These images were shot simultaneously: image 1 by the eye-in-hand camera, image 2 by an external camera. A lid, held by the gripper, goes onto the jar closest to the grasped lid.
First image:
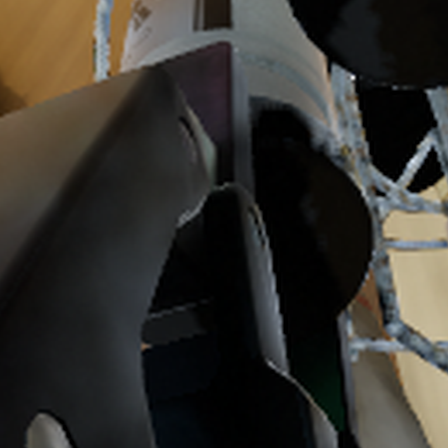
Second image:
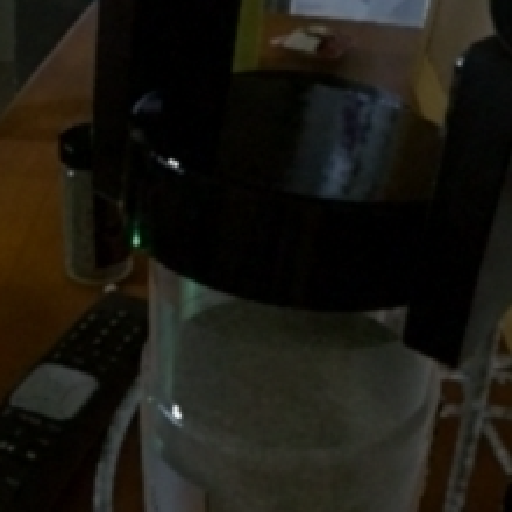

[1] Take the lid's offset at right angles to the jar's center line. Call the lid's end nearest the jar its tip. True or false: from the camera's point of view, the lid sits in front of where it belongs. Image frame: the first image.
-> True
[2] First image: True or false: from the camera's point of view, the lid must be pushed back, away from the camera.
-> True
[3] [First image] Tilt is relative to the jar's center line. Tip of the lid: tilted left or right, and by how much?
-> Left by 5°
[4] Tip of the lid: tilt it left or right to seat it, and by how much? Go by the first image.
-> Right by 5°
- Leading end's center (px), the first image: [224, 212]
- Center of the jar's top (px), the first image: [224, 157]
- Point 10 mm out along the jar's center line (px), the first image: [224, 189]
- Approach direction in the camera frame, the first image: [0.02, -0.54, 0.84]
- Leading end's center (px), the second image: [294, 223]
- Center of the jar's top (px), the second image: [292, 354]
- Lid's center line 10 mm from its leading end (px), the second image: [307, 150]
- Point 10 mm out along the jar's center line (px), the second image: [297, 293]
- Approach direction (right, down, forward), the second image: [-0.18, 0.84, 0.52]
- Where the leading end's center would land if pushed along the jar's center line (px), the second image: [284, 346]
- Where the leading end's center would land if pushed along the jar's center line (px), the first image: [225, 147]
